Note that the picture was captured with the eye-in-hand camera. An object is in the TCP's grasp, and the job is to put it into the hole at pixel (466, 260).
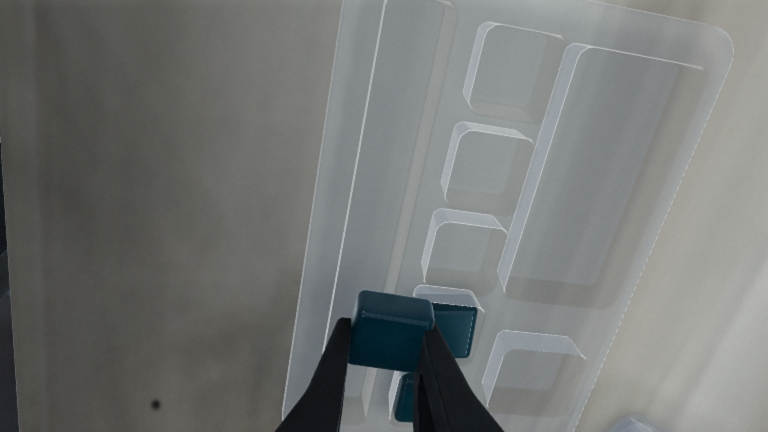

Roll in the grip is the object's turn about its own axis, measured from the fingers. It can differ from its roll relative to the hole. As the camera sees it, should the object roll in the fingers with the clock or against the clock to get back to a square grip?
against the clock

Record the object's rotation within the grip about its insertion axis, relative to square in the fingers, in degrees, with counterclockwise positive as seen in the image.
-6°

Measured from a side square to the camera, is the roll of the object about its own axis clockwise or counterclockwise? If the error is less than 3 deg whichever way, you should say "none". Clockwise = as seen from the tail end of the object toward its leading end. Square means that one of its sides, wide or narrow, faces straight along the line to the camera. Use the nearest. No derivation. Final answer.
clockwise

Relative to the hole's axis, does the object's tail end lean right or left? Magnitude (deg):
left, 6 deg

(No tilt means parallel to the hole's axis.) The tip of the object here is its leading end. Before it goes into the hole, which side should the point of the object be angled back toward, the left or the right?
It should be angled back toward the left.

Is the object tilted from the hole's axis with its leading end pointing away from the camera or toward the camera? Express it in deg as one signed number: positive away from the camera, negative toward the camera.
-5

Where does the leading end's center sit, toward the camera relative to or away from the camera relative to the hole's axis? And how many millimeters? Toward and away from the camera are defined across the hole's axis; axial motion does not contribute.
away, 1.2 mm

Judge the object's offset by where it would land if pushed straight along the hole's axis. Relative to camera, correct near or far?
Near
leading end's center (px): (388, 319)
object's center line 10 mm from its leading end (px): (389, 345)
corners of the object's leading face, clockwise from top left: (359, 285), (433, 297), (414, 350), (345, 340)
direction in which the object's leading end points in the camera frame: [-0.02, -0.54, 0.84]
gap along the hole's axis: 15.2 mm
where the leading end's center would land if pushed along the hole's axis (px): (383, 288)
